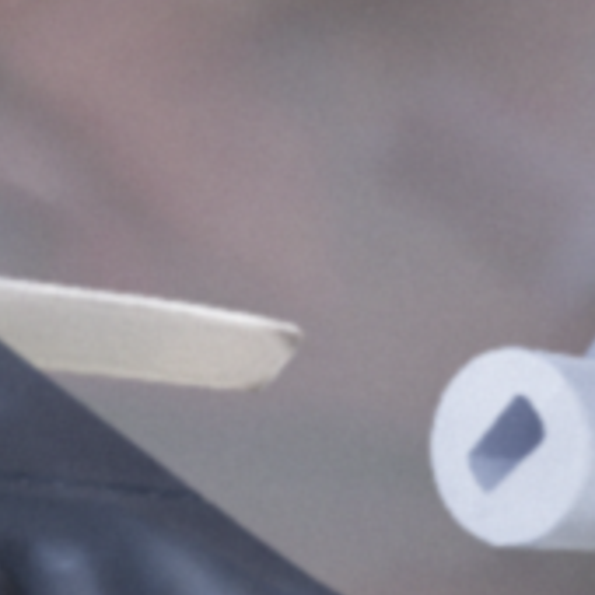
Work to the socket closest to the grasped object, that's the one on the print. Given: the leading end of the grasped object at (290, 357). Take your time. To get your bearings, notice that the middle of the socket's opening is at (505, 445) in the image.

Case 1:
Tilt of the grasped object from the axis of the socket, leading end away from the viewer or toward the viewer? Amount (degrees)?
0.2 deg away
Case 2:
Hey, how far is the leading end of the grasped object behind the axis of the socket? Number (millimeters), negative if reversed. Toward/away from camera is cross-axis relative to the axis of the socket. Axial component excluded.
2.6
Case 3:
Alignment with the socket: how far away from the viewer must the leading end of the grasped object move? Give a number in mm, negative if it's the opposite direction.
-2.6
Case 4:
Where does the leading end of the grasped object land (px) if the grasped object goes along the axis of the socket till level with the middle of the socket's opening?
(487, 385)
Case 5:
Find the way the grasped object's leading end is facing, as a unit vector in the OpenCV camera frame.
[0.74, 0.18, 0.65]
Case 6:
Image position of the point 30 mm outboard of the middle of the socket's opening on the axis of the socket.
(254, 418)
